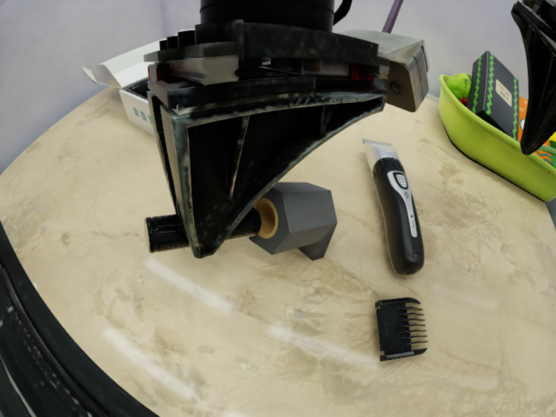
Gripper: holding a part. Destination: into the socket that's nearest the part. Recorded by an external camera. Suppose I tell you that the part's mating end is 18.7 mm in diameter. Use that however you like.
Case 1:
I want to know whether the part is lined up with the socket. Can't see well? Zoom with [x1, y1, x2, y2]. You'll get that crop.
[120, 120, 310, 310]
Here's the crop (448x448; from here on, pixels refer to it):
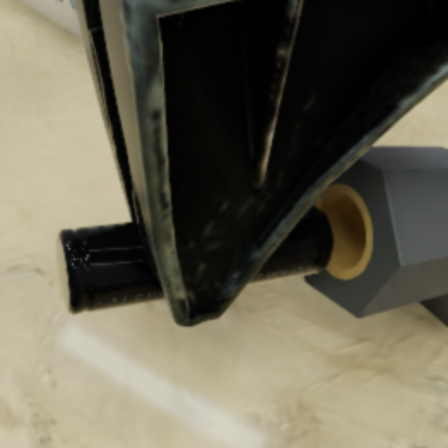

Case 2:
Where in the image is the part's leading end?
(317, 237)

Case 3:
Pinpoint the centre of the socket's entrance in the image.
(339, 232)

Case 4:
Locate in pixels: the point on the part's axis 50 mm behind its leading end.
(133, 261)

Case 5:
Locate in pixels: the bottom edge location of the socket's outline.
(345, 270)

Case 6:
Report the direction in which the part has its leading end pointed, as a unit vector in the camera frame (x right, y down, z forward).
[0.76, -0.08, 0.64]

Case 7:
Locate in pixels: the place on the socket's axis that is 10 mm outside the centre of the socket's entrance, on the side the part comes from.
(309, 236)

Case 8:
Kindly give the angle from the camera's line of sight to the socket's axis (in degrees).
51 degrees

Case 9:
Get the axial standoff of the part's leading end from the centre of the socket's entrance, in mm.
2.8 mm

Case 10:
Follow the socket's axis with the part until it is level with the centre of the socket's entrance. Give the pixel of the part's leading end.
(325, 236)

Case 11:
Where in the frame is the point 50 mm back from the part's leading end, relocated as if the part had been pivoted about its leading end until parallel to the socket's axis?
(137, 261)

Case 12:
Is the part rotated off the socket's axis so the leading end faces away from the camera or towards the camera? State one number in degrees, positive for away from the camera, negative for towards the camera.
-3

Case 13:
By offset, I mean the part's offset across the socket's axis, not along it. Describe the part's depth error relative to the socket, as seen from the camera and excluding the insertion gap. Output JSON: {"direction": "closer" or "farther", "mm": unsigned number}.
{"direction": "farther", "mm": 6.2}

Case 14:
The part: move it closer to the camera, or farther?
Closer
